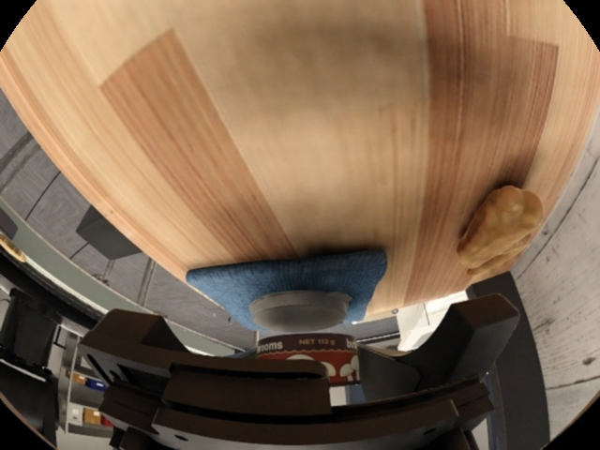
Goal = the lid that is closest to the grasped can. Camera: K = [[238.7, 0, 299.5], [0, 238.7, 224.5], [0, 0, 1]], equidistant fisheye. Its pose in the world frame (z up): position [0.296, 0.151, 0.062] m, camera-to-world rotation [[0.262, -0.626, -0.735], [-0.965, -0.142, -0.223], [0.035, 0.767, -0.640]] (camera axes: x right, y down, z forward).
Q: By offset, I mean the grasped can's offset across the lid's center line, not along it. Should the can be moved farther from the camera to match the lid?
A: No
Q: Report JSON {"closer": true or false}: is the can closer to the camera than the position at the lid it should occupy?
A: {"closer": false}
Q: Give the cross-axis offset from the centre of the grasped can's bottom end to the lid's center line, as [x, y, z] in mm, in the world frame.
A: [5.7, 6.4, 0.0]
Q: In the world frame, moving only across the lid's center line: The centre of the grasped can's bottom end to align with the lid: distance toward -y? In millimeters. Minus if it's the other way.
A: -6.4
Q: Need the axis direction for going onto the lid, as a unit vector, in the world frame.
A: [0.00, 0.00, -1.00]
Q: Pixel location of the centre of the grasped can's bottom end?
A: (307, 344)
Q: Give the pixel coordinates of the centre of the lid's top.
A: (299, 321)
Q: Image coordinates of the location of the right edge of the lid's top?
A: (346, 318)
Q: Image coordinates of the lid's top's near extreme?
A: (297, 305)
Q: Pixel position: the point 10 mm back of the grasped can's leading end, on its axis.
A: (307, 358)
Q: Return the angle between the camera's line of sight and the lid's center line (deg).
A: 73.4°
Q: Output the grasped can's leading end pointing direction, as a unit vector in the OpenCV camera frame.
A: [-0.02, -0.77, 0.64]
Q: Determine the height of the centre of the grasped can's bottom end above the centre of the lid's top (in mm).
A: 14.3 mm
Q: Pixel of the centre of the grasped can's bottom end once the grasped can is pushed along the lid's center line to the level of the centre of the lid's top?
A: (306, 324)
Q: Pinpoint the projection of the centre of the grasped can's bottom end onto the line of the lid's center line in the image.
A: (300, 342)
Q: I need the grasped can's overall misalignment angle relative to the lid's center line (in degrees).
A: 0.7°
